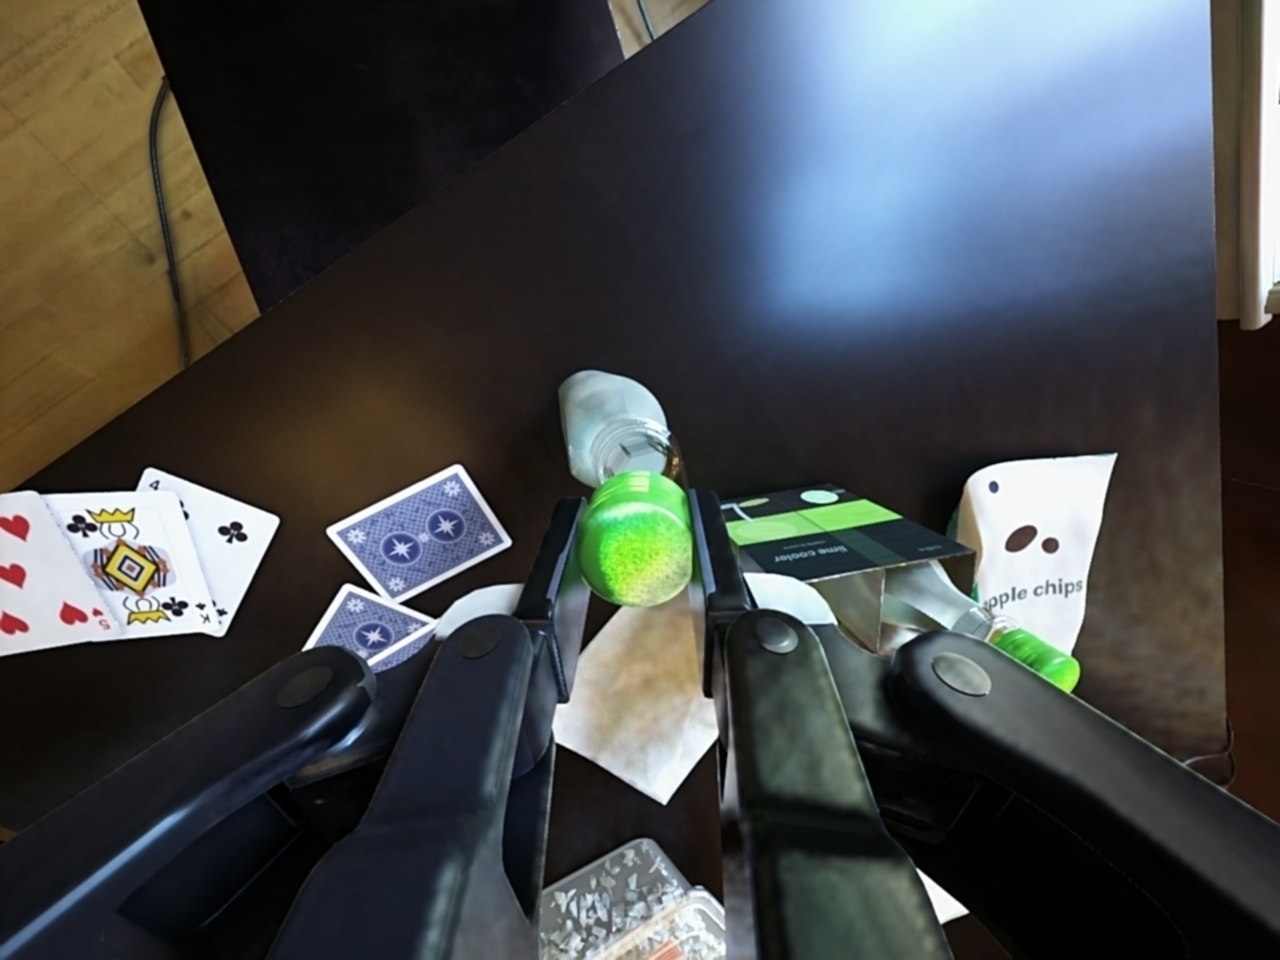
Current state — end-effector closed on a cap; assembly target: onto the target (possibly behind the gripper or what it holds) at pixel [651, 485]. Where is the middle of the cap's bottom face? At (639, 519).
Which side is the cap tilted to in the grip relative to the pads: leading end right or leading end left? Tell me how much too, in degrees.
Right, 1°
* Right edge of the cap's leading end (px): (692, 521)
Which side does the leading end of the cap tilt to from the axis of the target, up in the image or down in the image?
Up
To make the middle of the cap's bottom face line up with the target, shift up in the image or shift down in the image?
Up
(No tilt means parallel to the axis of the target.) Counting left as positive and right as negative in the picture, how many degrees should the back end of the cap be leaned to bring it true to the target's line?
-15°
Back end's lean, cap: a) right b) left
b
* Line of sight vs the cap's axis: 27°
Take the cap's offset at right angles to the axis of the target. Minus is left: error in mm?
-4 mm
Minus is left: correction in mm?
4 mm
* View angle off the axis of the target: 22°
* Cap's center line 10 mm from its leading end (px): (637, 540)
